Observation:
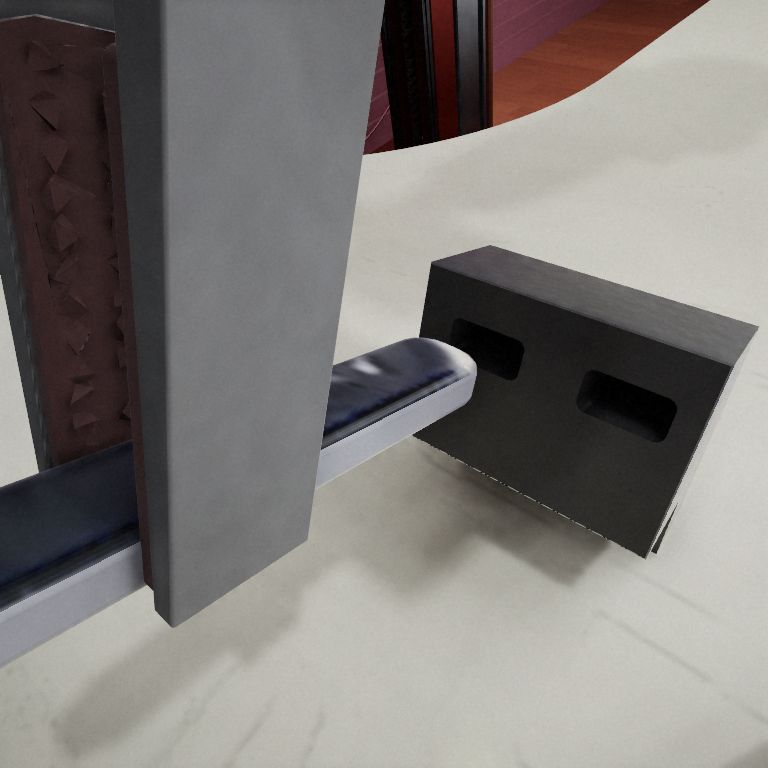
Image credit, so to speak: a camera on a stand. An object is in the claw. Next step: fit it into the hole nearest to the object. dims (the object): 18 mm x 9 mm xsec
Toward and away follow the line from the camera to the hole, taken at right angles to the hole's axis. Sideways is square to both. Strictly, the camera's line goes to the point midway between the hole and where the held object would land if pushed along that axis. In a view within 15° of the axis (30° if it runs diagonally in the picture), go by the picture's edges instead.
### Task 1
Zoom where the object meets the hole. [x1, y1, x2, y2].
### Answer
[230, 210, 560, 540]
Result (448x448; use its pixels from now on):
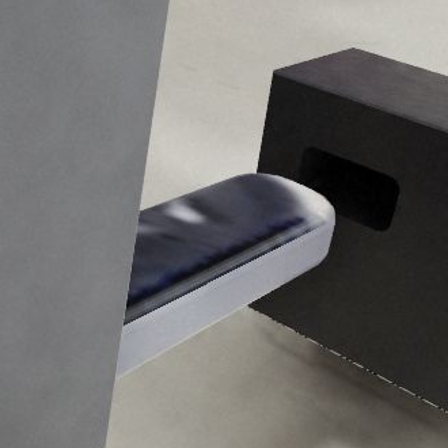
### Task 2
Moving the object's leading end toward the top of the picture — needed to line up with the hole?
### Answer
no
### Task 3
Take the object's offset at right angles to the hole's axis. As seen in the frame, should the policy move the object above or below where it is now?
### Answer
Below
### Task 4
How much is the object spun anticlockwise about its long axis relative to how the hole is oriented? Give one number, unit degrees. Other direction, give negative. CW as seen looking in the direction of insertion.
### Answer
-1
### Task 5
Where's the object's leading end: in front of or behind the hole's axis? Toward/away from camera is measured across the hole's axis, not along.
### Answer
in front
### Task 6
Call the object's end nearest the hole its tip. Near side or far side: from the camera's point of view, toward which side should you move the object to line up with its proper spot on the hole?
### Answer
Far side
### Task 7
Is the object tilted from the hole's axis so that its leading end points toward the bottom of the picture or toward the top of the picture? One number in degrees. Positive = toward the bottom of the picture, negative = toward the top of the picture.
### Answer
2
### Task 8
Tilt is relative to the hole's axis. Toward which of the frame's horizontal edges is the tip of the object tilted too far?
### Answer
Toward the bottom edge
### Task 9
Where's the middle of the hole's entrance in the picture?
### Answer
(345, 188)
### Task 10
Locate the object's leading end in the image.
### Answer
(300, 208)
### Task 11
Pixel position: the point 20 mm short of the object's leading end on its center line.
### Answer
(220, 244)
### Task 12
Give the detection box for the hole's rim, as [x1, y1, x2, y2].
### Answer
[294, 143, 402, 235]
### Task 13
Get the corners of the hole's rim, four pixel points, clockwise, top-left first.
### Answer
(304, 143), (402, 181), (388, 235), (294, 195)
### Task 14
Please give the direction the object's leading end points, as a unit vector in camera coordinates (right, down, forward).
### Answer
[0.63, -0.28, 0.73]
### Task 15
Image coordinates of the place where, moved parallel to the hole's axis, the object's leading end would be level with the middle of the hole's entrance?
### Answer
(357, 178)
